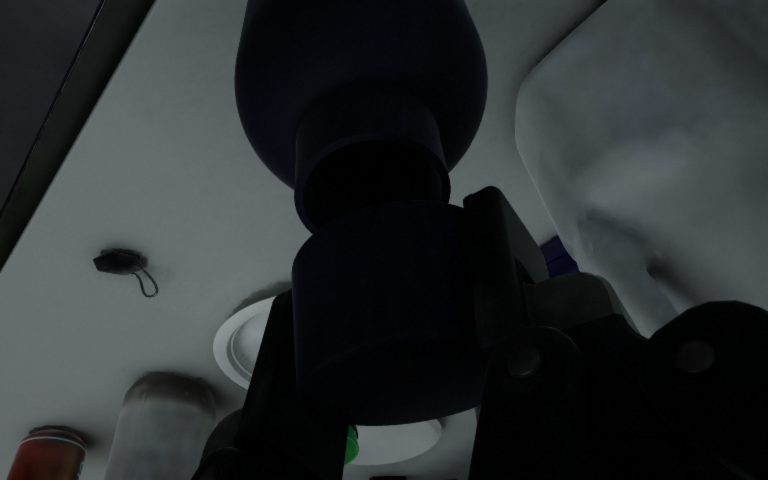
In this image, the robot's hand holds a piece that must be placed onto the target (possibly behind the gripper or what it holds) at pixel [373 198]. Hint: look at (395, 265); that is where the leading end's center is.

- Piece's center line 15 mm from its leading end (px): (406, 330)
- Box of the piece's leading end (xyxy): [291, 197, 497, 315]
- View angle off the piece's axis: 57.3 degrees
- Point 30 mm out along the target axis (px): (383, 299)
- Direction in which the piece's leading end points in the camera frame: [-0.13, -0.80, 0.58]
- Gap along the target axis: 21.9 mm
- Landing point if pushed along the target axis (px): (386, 195)
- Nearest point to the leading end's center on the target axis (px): (380, 268)
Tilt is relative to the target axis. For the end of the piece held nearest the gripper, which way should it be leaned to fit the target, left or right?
left
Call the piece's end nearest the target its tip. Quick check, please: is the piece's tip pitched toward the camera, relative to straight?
Yes
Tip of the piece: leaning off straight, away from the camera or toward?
Toward
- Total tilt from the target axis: 9.4 degrees
